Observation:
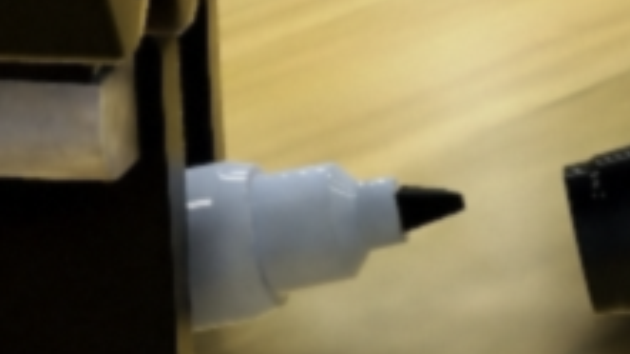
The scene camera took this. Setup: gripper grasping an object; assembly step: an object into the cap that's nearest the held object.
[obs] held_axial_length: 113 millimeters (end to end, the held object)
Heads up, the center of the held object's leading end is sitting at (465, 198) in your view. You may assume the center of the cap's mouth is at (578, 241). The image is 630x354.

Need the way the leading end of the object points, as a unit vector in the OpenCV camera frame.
[0.97, -0.19, -0.16]
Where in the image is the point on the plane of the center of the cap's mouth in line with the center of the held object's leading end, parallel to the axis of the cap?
(564, 177)
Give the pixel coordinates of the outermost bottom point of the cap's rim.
(592, 306)
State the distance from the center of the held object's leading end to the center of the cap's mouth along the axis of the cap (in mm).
10.1 mm
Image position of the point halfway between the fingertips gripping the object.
(107, 329)
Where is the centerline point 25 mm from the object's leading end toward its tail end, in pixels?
(227, 244)
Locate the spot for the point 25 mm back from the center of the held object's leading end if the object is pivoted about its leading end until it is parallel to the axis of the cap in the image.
(224, 251)
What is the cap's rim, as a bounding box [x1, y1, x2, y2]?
[564, 177, 592, 306]
